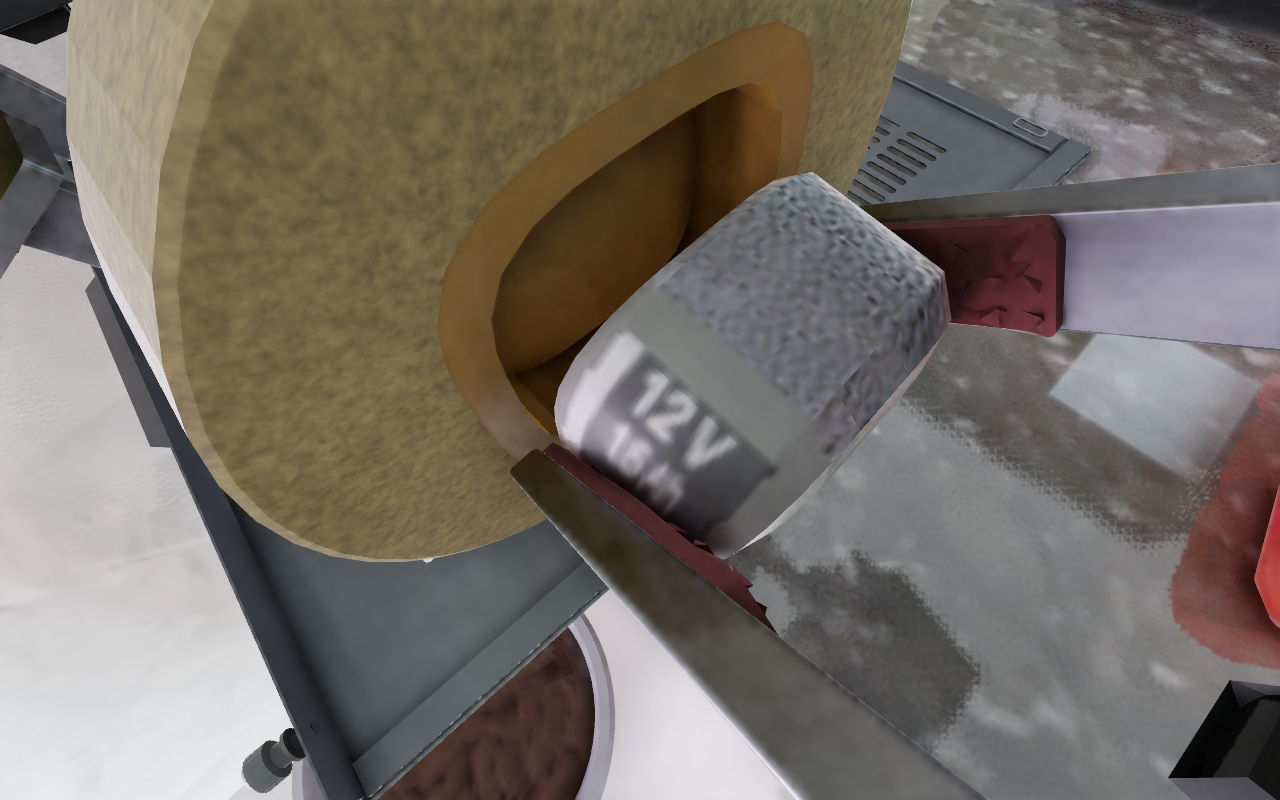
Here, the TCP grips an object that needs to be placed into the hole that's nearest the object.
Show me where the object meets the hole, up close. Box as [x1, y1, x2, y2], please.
[340, 30, 980, 670]
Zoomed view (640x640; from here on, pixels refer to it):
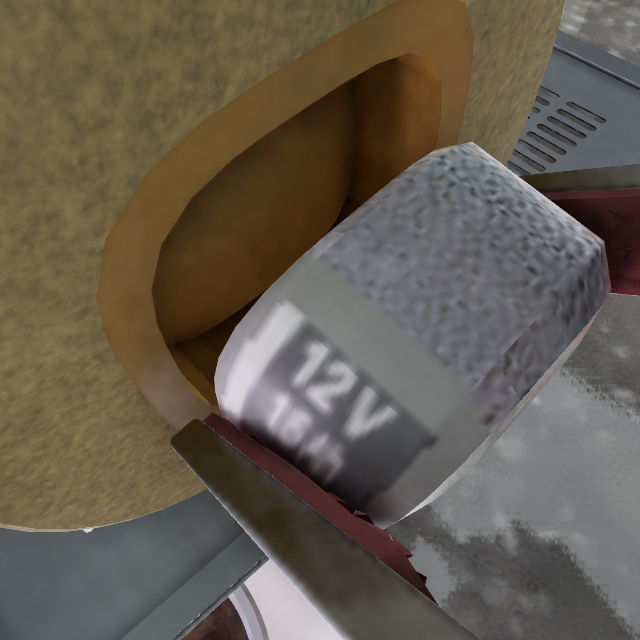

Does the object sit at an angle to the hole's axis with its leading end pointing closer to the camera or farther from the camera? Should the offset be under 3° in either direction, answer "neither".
Closer

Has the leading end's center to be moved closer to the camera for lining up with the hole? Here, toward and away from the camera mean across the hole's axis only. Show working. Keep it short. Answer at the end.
Leading end at (333, 296), hole at (316, 258)
Gap along the axis ≈ 5.1 mm
Pushed straight in, it lands at (312, 279)
Its miss has a component of 9.8 px farther from the camera
Scale that way ≈ 2.92 px/mm
Offset = 9.8 / 2.92 = 3.4 mm
Answer: Yes

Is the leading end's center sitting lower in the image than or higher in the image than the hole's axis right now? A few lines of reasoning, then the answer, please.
Leading end at (333, 296), hole at (316, 258)
Gap along the axis ≈ 5.1 mm
Pushed straight in, it lands at (312, 279)
Its miss has a component of 18.2 px down in the image
Scale that way ≈ 6.19 px/mm
Offset = 18.2 / 6.19 = 2.9 mm
Answer: Lower

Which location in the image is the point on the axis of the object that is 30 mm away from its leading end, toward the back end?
(474, 426)

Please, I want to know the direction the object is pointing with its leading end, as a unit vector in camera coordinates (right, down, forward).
[-0.71, -0.68, 0.19]

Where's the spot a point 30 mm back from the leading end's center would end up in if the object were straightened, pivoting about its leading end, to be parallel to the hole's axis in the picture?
(482, 419)
